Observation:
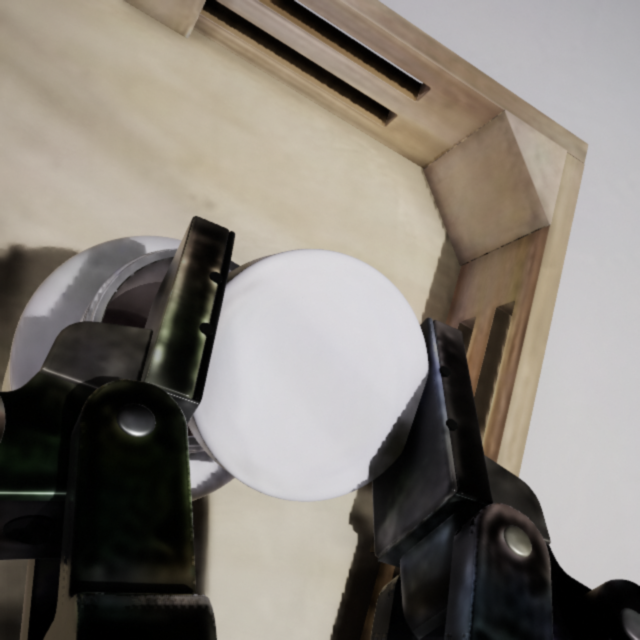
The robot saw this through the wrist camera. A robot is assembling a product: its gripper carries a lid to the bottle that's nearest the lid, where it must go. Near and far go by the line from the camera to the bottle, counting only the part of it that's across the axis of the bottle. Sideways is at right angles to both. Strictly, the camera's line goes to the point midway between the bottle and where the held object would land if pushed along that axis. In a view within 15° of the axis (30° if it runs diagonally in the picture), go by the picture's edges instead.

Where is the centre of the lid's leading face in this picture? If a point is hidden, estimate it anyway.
(295, 370)
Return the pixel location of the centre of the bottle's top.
(194, 344)
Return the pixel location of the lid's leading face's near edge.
(186, 422)
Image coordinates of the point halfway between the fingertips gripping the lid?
(309, 309)
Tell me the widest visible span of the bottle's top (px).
204 px
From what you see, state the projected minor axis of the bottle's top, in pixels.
193 px
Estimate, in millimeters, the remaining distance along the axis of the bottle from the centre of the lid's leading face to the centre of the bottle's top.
7.3 mm
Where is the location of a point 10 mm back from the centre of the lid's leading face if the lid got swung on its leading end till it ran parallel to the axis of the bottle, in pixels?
(320, 361)
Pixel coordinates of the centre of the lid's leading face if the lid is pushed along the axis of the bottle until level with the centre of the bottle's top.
(279, 376)
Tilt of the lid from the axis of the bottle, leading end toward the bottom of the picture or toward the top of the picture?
Up
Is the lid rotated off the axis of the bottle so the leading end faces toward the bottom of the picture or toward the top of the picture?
Up
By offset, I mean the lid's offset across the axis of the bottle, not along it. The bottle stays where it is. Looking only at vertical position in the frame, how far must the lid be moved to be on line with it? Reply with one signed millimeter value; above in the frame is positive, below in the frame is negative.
+11.7 mm
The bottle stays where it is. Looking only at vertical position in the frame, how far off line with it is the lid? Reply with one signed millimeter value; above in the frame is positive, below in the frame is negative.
-11.7 mm
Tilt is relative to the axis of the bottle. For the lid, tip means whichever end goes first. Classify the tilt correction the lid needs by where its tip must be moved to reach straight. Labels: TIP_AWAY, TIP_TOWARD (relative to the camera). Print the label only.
TIP_TOWARD
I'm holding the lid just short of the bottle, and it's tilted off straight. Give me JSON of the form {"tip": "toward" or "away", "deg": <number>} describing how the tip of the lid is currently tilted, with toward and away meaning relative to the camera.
{"tip": "away", "deg": 12}
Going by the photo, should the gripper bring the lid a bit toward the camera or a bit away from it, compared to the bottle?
A bit toward the camera, 11.6 mm.
